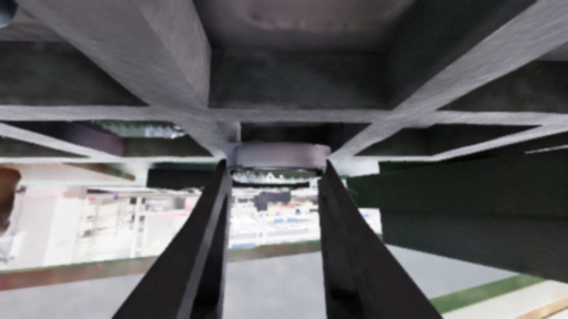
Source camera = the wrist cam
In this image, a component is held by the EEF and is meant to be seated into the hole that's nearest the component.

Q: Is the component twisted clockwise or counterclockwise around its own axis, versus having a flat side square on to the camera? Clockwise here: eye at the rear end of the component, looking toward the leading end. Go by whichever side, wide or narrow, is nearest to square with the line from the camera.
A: clockwise
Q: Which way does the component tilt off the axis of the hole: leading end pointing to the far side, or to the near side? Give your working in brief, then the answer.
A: If it were straight, the component would be seen about 76° from end-on
It's seen about 71° from end-on
Its rear end leans 76 - 71 = 5° to the near side, so its leading end points to the far side
Answer: far side
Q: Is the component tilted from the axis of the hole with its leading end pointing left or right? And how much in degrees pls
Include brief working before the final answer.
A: Leading end at [275, 150]
10 mm back along its center line: [275, 169]
If it were straight, that would be at [275, 169]
The difference has a component of 0.1 px right
At about 2.01 px/mm, that's 0.1 / 2.01 = 0.0 mm
Its rear end leans asin(0.0 / 10) = 0° that way
Answer: 0°
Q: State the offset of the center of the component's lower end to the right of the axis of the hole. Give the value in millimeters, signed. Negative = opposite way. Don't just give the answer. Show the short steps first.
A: Leading end at [275, 150], hole at [289, 144]
Gap along the axis ≈ 3.1 mm
Pushed straight in, it lands at [275, 144]
Its miss has a component of 13.6 px left
Scale that way ≈ 1.95 px/mm
Offset = 13.6 / 1.95 = 7.0 mm
Answer: -7.0
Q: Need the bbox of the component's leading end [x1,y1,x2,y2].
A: [233, 137, 322, 159]
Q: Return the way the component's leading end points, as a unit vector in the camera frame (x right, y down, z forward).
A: [-0.02, -0.96, 0.27]
